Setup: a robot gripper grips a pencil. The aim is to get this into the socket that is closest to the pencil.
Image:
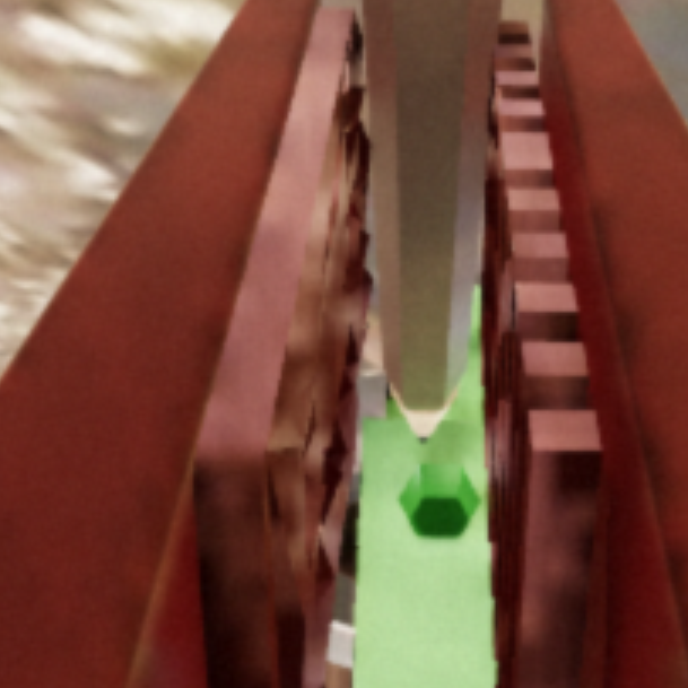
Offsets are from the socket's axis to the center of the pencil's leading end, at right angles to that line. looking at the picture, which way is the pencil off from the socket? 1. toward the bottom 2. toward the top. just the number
2
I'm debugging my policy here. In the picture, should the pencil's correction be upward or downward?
Downward
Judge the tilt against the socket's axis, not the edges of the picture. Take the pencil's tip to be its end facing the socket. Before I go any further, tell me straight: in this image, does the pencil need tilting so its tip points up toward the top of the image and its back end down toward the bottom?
Yes
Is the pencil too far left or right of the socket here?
left
